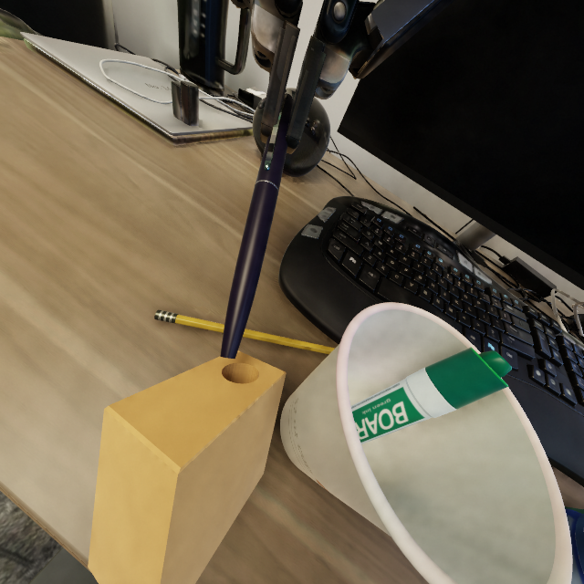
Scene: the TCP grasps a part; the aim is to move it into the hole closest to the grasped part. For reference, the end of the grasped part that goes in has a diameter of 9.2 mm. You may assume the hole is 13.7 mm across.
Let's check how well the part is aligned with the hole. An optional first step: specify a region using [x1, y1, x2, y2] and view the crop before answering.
[100, 250, 290, 440]
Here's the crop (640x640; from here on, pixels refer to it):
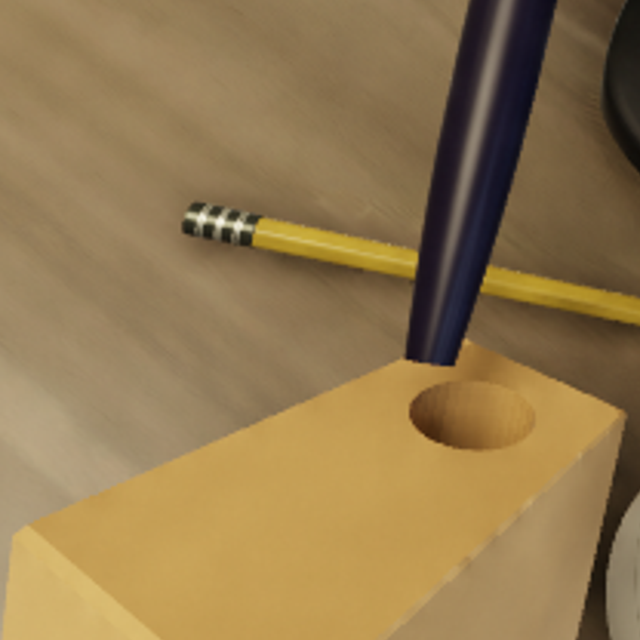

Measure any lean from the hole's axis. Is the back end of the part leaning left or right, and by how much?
Right, 2°

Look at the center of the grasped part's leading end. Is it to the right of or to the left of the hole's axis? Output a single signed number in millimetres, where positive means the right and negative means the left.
-5

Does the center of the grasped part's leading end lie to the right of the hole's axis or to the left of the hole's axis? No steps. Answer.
left

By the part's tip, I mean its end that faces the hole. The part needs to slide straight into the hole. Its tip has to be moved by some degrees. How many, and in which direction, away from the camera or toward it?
23 degrees, away from the camera.

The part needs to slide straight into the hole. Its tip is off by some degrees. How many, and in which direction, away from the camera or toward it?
23 degrees, toward the camera.

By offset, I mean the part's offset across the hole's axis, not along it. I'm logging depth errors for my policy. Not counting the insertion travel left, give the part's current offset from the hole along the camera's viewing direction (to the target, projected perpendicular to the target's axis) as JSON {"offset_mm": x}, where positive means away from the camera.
{"offset_mm": -4}

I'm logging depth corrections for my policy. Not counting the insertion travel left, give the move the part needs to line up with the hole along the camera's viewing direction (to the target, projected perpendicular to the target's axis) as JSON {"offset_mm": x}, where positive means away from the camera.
{"offset_mm": 4}
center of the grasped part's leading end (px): (429, 362)
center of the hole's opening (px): (474, 412)
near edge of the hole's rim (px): (469, 450)
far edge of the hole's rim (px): (477, 380)
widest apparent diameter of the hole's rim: 126 px
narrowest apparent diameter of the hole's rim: 70 px
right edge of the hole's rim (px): (536, 418)
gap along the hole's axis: 7 mm
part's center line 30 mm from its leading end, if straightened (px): (482, 72)
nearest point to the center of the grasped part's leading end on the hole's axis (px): (486, 350)
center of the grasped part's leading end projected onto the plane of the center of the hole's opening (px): (417, 429)
